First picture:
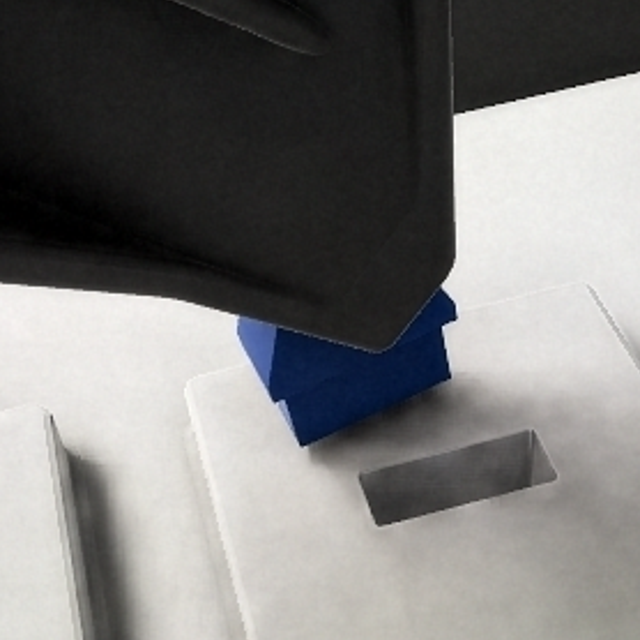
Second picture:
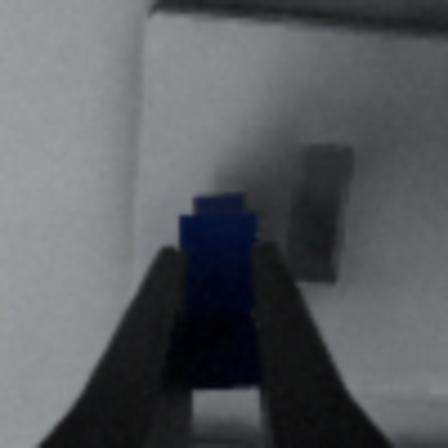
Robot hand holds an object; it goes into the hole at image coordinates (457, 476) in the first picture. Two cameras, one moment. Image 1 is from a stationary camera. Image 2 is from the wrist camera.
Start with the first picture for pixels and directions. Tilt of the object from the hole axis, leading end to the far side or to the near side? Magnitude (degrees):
Far side, 3.4°
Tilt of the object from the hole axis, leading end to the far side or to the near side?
Far side
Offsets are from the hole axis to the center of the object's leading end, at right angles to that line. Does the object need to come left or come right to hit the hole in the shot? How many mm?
Right, 9.2 mm
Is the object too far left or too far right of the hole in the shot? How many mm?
Left, 9.2 mm
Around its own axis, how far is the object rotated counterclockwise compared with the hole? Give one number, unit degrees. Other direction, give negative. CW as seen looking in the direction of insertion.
+8.0
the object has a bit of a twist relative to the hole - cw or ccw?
ccw
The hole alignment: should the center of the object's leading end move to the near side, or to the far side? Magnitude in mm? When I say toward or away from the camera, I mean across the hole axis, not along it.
Near side, 10.5 mm
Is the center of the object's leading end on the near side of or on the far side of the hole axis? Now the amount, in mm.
Far side, 10.5 mm
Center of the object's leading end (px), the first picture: [364, 393]
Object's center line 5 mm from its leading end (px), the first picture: [356, 362]
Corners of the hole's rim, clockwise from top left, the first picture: [357, 473], [533, 427], [559, 478], [377, 526]
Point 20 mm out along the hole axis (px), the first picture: [452, 334]
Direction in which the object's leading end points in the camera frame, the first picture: [0.20, 0.63, 0.75]
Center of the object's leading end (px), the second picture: [223, 256]
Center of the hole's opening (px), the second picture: [319, 214]
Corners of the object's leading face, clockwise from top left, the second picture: [194, 195], [243, 193], [250, 314], [203, 316]
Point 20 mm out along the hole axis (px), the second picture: [329, 261]
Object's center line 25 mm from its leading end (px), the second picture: [222, 349]
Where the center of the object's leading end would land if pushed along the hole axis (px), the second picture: [223, 251]
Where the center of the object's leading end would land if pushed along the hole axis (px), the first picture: [366, 409]
